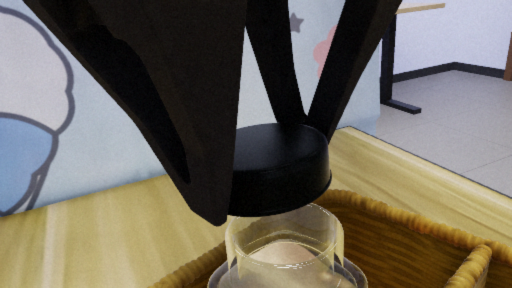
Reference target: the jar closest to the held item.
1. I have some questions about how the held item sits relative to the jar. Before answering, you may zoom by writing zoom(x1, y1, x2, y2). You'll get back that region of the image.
zoom(190, 48, 430, 288)
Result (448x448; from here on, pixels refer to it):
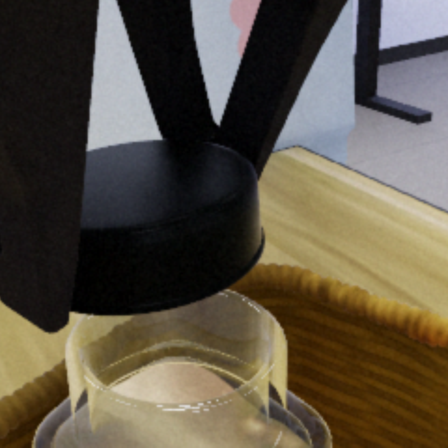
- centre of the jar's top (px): (173, 336)
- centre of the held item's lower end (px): (140, 248)
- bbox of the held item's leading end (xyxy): [18, 198, 265, 317]
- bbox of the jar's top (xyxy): [65, 279, 285, 411]
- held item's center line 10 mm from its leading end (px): (132, 197)
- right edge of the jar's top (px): (284, 329)
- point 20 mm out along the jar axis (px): (167, 231)
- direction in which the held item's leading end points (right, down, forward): [0.14, 0.92, 0.36]
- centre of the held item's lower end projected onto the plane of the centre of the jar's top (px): (144, 306)
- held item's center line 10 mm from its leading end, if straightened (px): (136, 197)
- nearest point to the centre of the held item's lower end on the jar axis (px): (169, 275)
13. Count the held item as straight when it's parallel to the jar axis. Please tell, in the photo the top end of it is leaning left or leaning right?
left
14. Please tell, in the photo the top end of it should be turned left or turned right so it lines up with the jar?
right
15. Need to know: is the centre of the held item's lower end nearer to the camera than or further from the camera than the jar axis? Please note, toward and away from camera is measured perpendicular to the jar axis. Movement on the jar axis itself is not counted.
further
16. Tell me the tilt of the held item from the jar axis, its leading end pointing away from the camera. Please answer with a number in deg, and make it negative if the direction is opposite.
-1
